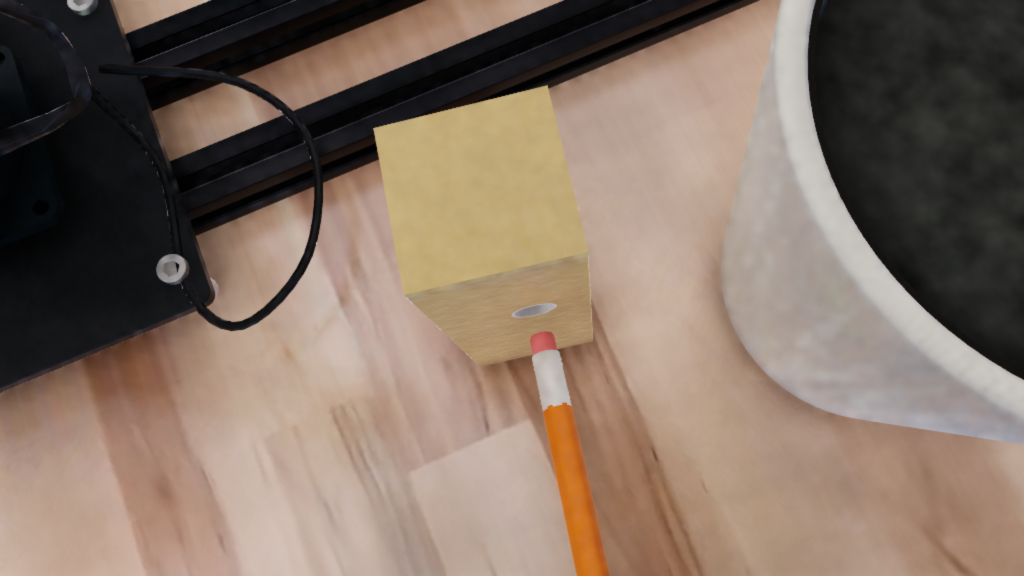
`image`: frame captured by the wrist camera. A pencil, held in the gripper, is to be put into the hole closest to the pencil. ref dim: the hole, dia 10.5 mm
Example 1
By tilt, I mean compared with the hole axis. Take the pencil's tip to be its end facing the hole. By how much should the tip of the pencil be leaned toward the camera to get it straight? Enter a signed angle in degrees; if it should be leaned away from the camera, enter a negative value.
10°
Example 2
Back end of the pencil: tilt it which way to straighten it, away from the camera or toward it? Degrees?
Away from the camera, 10°
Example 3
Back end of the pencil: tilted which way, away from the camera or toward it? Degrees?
Toward the camera, 10°
